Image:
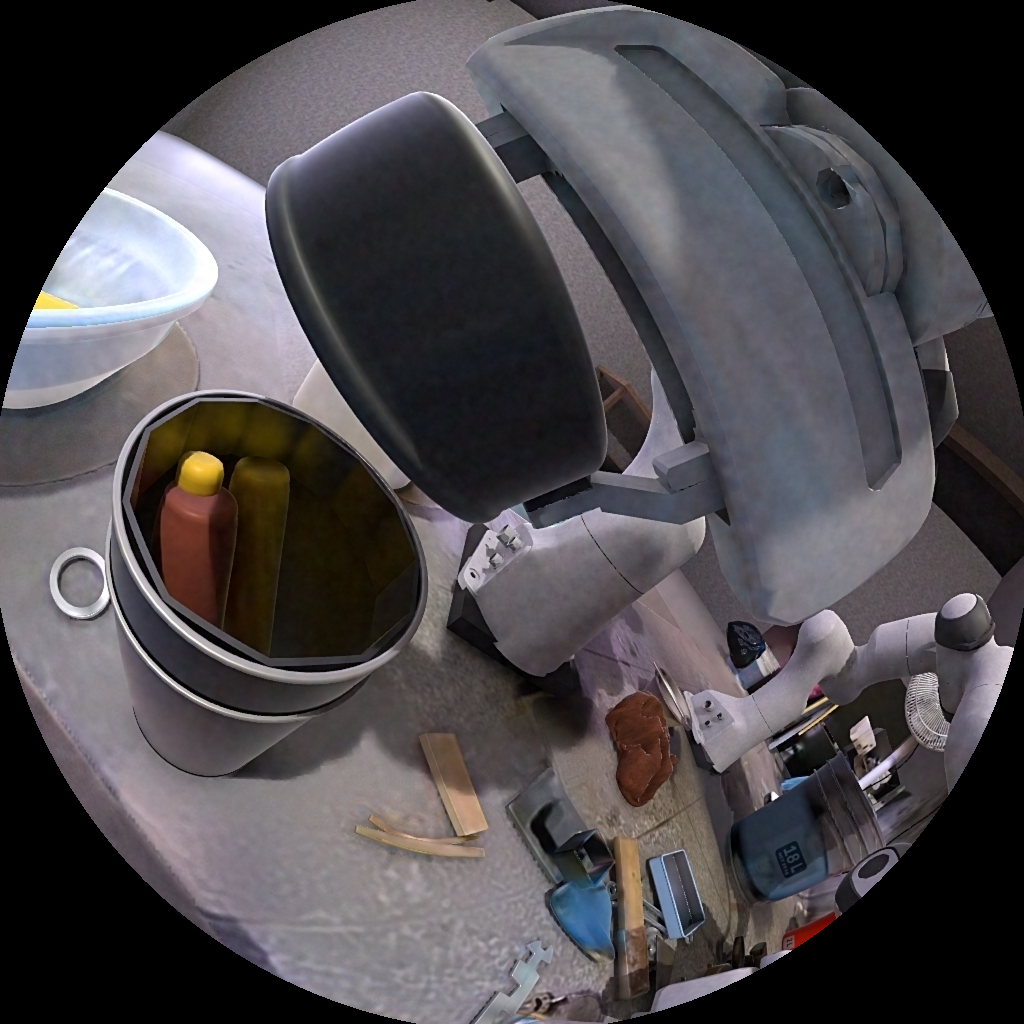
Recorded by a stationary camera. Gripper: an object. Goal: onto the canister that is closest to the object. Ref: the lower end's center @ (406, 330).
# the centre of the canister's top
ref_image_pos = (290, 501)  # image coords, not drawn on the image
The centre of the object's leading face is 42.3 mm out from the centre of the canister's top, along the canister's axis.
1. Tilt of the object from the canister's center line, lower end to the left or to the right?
left
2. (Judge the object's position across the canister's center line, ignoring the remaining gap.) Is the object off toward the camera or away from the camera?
away from the camera
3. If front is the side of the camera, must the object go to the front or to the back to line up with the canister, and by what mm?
To the front, 11.0 mm.
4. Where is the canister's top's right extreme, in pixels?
(431, 585)
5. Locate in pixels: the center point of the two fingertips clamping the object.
(453, 352)
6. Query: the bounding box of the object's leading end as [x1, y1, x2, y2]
[262, 163, 495, 523]
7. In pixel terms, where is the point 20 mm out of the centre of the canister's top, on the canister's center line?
(334, 433)
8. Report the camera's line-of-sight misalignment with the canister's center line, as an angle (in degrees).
50 degrees
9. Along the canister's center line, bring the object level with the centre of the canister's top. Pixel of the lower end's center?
(300, 473)
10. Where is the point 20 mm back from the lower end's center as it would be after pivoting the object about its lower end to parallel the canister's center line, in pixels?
(477, 257)
